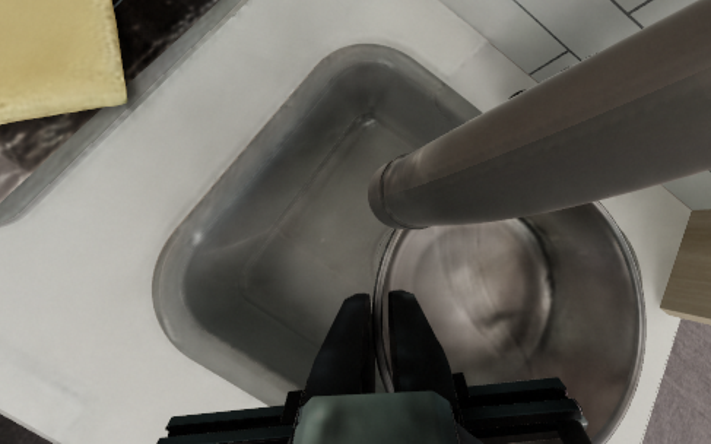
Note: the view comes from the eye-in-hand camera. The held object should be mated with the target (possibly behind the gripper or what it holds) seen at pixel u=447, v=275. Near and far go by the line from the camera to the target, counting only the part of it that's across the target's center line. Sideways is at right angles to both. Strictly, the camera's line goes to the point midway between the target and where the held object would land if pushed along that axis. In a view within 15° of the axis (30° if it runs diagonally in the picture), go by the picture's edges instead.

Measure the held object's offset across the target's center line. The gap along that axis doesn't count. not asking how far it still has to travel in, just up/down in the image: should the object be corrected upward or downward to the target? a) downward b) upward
b
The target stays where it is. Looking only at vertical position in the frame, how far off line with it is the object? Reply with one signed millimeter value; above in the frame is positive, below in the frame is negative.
-2.7 mm
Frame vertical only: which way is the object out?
Toward the bottom
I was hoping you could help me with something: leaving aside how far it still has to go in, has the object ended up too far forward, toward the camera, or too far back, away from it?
back
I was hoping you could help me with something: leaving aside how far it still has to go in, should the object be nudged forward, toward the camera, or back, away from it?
forward
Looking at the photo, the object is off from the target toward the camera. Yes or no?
No
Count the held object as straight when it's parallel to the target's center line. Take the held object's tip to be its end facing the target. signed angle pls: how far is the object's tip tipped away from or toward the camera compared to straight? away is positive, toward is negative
+3.4°
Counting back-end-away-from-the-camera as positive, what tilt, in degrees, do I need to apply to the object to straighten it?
3.4 degrees
